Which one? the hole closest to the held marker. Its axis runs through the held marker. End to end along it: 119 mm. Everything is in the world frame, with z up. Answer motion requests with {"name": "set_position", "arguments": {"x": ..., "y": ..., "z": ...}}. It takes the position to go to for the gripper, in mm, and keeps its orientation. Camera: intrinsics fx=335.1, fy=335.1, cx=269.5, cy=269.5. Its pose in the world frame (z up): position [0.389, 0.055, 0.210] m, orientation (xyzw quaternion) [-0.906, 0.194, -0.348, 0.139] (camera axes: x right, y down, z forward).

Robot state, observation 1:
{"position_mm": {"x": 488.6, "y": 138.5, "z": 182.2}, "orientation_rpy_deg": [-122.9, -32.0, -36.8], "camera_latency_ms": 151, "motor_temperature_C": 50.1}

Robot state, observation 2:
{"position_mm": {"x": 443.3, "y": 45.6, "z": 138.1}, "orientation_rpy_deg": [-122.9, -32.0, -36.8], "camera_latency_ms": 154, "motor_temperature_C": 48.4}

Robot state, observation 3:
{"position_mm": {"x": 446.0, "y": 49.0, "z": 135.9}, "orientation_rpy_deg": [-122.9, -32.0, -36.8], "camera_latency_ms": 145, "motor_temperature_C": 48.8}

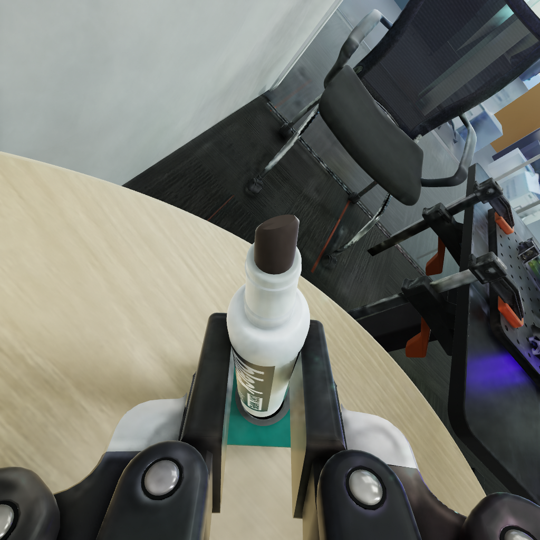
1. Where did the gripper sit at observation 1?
{"x": 488.6, "y": 138.5, "z": 182.2}

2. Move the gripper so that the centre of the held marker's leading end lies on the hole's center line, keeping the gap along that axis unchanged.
{"name": "set_position", "arguments": {"x": 446.5, "y": 48.5, "z": 136.4}}

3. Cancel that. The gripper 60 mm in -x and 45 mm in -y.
{"name": "set_position", "arguments": {"x": 386.0, "y": 4.0, "z": 135.9}}
